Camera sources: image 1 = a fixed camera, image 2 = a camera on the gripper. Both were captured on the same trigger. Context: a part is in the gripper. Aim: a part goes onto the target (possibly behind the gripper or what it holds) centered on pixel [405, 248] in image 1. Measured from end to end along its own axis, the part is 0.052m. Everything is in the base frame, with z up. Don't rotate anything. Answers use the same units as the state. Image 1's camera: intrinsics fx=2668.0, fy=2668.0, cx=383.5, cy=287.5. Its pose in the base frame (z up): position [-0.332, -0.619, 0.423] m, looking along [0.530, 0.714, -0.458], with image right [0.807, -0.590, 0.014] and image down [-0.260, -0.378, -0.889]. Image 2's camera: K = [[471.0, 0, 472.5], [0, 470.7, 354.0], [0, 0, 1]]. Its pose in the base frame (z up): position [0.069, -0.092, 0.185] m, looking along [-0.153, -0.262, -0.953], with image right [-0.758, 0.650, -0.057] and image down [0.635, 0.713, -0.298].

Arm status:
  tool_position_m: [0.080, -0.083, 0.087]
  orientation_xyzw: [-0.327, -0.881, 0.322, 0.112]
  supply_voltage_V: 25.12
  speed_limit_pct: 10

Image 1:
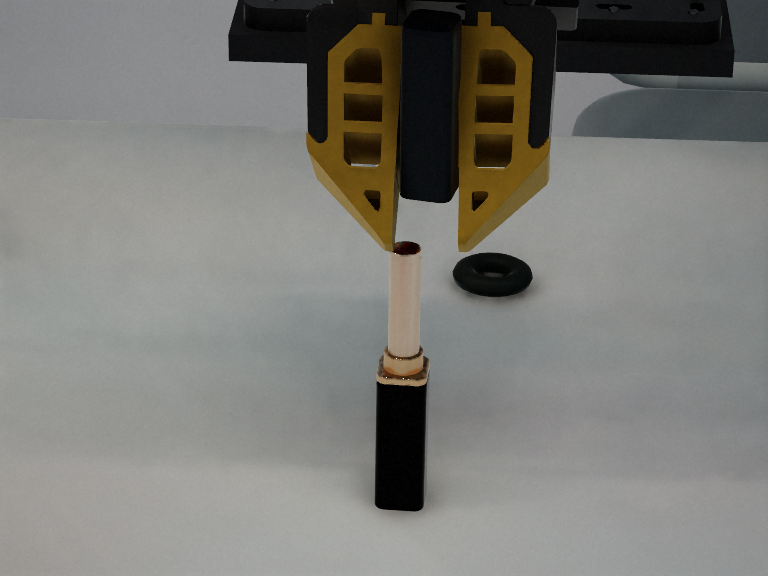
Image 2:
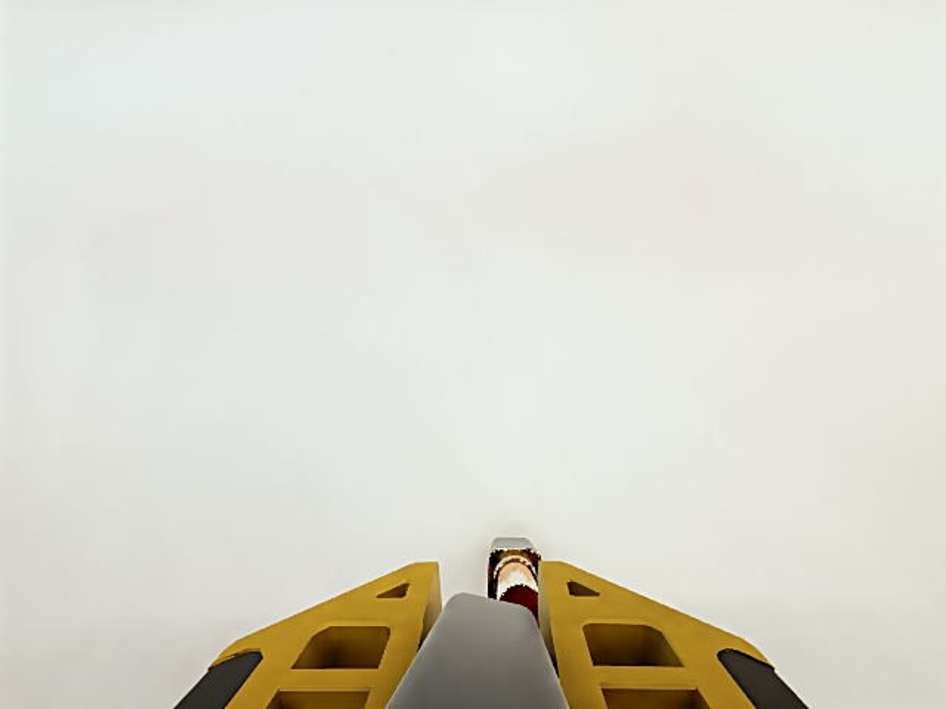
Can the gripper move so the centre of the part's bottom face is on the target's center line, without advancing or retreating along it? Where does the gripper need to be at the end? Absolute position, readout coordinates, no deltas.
[0.074, -0.081, 0.087]
